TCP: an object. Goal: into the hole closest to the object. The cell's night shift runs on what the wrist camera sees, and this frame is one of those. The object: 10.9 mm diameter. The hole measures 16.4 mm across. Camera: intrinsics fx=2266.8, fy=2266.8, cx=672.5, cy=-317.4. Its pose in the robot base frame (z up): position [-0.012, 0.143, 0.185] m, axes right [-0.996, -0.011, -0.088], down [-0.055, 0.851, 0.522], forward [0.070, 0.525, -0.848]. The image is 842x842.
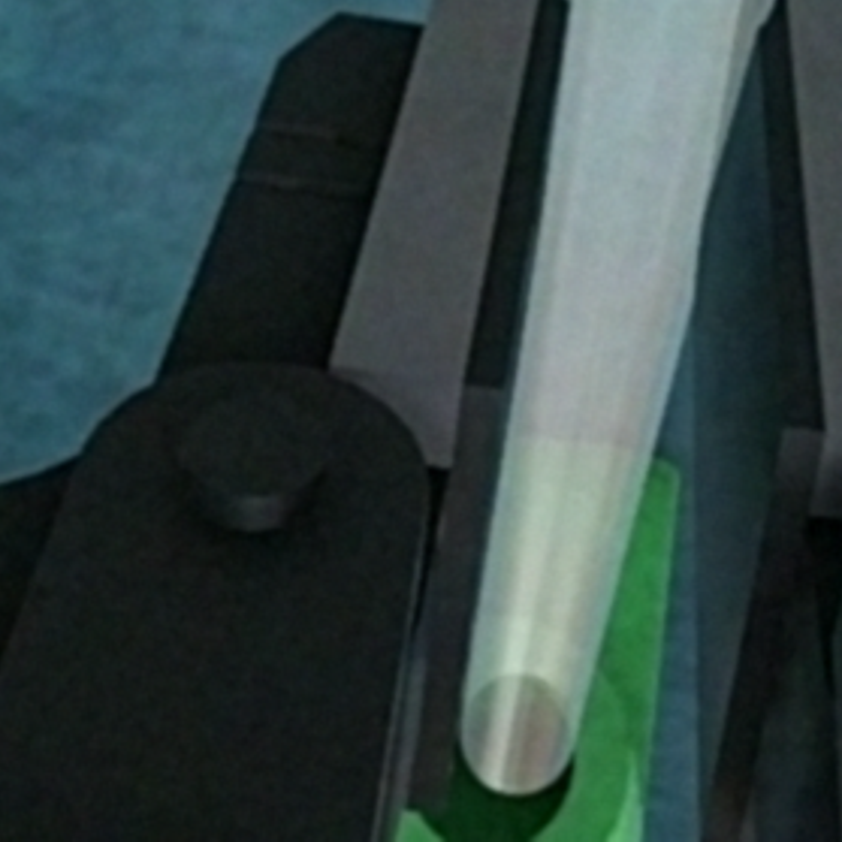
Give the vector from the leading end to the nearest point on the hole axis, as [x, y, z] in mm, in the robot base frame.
[2.9, 0.7, 1.7]

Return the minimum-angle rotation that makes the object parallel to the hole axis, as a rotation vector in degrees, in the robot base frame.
[-3, 3, 7]

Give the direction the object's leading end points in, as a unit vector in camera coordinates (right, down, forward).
[-0.11, 0.63, 0.77]

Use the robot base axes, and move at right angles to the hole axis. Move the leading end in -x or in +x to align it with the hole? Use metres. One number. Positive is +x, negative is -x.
0.0029

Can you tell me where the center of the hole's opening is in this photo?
(490, 760)

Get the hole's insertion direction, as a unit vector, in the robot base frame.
[0.00, 0.93, -0.36]

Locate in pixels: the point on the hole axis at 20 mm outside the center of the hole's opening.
(471, 711)

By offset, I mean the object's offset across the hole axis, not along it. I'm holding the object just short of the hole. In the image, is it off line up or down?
up

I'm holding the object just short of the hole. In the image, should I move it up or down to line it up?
down

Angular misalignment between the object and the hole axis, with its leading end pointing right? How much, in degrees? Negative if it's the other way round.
-7

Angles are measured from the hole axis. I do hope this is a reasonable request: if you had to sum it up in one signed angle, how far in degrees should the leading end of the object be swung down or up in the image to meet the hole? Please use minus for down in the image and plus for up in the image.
+2°

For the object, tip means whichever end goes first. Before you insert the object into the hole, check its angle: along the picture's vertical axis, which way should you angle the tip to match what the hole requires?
Up

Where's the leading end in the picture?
(518, 732)

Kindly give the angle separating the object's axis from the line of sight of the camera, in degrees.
15

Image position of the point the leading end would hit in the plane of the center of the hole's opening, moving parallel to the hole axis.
(521, 742)
